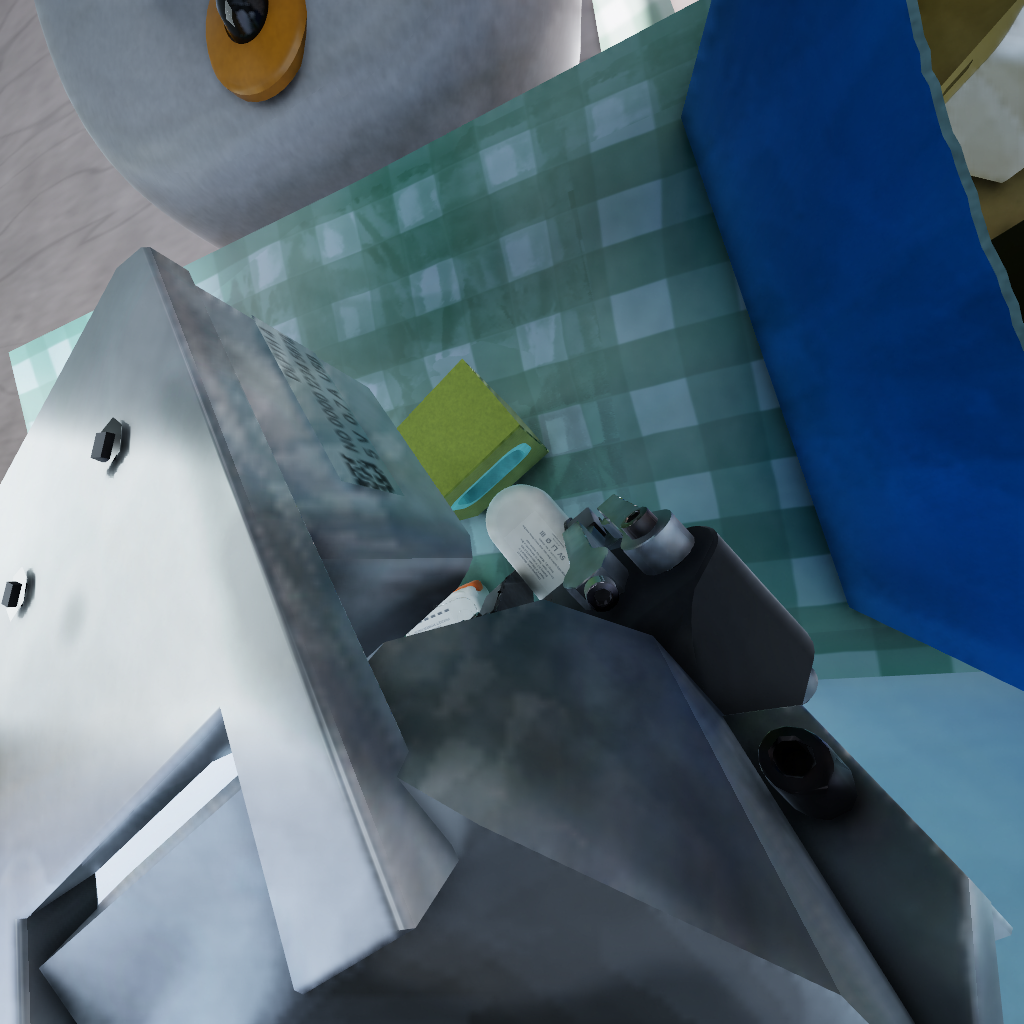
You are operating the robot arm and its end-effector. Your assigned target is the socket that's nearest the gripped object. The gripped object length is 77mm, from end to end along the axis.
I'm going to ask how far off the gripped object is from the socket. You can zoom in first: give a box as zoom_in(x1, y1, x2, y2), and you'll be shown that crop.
zoom_in(400, 420, 610, 630)
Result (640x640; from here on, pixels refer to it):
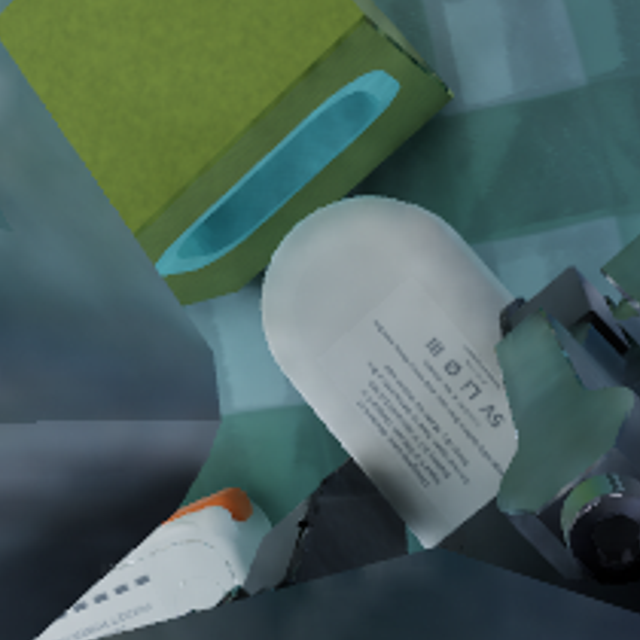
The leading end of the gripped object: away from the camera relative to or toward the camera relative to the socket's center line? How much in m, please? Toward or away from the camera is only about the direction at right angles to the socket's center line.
Hard to tell from this view: somewhere between 0.0040 m toward and 0.0070 m away. I'd look again from closer, or from another side.
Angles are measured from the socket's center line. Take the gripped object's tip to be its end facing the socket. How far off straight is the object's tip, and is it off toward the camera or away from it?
5°, away from the camera
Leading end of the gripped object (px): (308,225)
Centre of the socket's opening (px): (281,178)
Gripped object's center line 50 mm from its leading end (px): (496,449)
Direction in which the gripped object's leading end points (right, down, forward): [-0.63, -0.76, 0.17]
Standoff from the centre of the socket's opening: 0.0093 m
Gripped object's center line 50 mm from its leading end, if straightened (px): (494,447)
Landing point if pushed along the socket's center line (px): (274,185)
